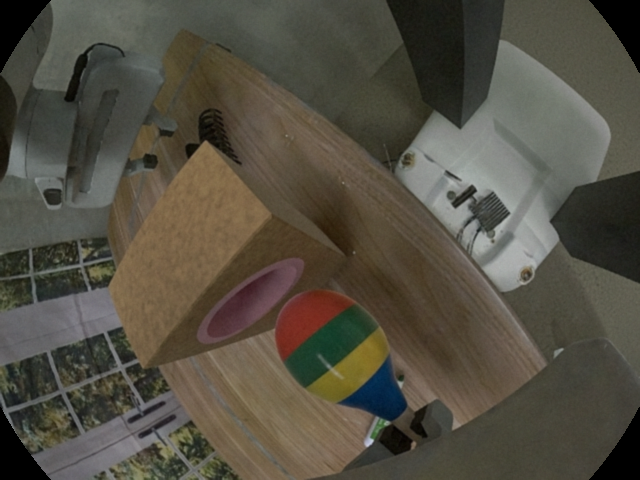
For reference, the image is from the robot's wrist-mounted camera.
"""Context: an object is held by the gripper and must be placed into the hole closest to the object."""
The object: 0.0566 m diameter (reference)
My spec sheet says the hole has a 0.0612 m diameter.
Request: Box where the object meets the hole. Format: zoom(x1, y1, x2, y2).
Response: zoom(170, 200, 450, 480)
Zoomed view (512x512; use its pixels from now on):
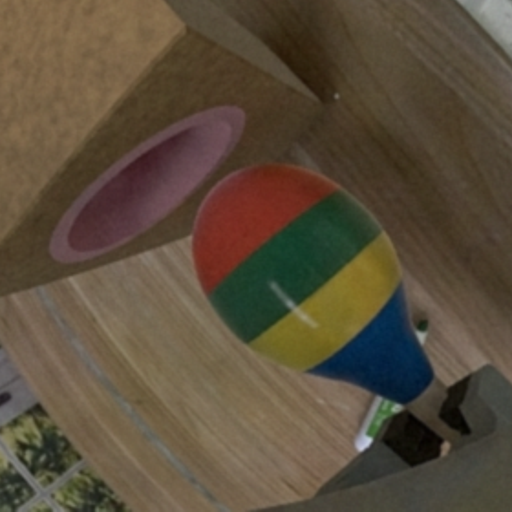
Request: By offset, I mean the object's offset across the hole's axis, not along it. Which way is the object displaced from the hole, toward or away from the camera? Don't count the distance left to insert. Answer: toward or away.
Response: away
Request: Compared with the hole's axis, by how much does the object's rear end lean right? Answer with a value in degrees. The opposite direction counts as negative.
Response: 0
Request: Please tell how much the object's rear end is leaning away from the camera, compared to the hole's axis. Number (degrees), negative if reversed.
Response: -4
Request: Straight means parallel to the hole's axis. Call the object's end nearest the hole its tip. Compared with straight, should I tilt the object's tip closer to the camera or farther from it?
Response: Closer to the camera.
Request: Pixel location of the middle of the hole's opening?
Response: x=153, y=191
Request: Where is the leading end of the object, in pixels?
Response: x=221, y=184
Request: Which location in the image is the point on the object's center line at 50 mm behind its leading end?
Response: x=326, y=298
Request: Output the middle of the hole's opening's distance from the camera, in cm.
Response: 13.9 cm
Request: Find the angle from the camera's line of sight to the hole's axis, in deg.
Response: 74°
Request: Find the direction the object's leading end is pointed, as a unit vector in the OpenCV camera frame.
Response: [-0.66, -0.65, 0.37]
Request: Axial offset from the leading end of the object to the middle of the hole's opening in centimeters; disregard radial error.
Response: 0.86 cm
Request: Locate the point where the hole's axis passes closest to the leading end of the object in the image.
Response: x=170, y=213
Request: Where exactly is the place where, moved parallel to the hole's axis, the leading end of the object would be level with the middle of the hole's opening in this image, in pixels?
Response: x=204, y=164
